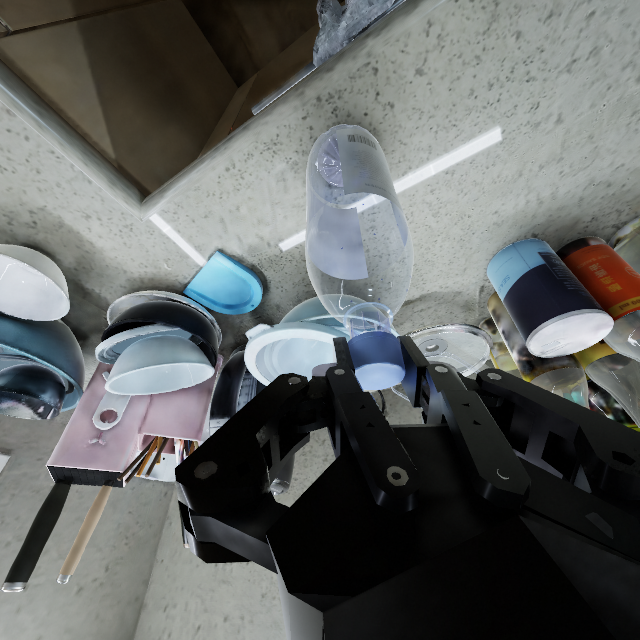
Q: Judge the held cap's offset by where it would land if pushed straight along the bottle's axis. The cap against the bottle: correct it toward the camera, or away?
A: away
